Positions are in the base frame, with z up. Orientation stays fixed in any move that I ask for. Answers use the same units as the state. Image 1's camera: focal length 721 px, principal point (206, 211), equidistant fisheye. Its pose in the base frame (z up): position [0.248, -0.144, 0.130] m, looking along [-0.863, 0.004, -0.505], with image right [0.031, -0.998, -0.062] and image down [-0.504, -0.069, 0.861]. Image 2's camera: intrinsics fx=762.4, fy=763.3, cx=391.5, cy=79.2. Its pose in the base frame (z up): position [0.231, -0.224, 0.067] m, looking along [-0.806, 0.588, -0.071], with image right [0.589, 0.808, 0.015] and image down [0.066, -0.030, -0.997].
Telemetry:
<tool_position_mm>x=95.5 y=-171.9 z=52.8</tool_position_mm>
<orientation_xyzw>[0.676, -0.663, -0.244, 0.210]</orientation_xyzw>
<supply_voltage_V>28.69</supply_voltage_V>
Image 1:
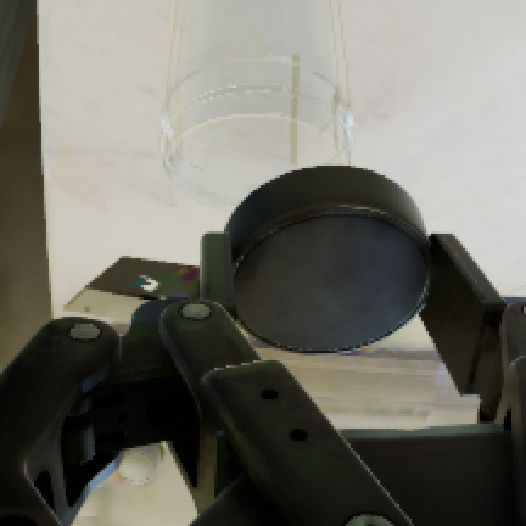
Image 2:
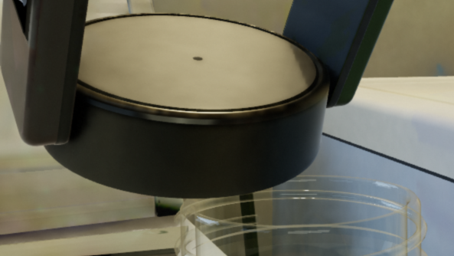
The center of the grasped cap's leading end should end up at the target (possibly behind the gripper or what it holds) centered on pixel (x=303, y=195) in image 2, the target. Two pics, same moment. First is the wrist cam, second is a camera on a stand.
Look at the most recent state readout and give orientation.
[0.676, -0.663, -0.244, 0.210]

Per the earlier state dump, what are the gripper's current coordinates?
x=95.5 y=-171.9 z=52.8
